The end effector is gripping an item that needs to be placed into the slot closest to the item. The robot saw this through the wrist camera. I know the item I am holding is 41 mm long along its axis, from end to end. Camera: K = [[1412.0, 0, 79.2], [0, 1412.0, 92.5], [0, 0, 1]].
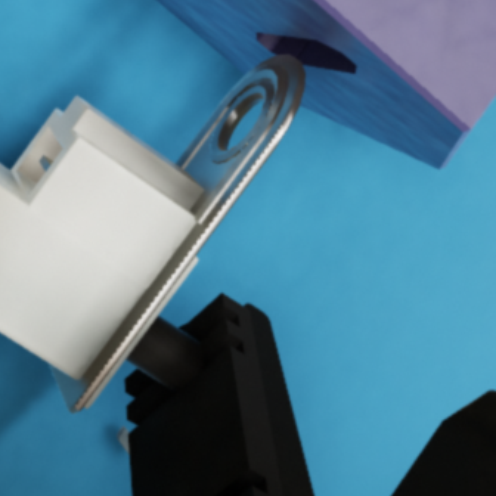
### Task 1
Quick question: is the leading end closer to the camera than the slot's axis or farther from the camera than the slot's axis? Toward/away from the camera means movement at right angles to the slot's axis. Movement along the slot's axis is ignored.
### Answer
farther
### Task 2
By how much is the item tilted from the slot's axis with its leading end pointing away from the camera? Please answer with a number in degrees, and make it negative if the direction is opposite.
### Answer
-9
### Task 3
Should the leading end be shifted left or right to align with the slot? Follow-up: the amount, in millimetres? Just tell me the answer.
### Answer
right, 0.3 mm
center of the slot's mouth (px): (303, 52)
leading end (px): (295, 58)
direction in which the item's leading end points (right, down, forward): [0.59, -0.81, -0.07]
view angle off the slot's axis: 78°
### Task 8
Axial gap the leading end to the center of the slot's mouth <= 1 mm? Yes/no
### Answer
yes
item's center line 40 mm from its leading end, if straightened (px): (55, 380)
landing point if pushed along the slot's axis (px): (297, 54)
